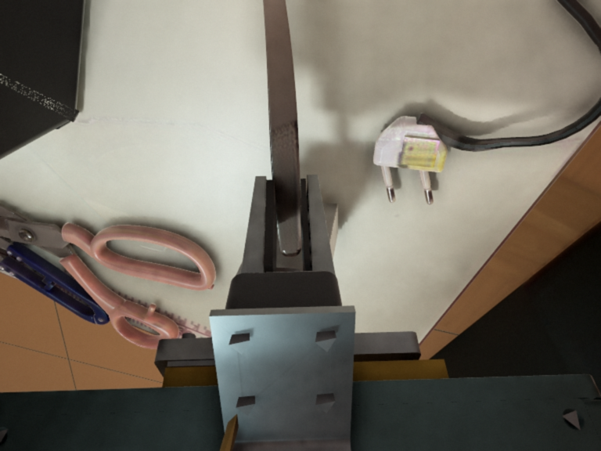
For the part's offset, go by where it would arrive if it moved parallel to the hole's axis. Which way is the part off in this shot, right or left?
It's off to the right.

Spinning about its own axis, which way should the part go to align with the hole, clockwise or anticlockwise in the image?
It should go clockwise.

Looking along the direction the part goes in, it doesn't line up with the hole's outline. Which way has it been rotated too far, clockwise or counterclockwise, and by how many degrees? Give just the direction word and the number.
counterclockwise 12

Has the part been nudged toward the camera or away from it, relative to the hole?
Away from it
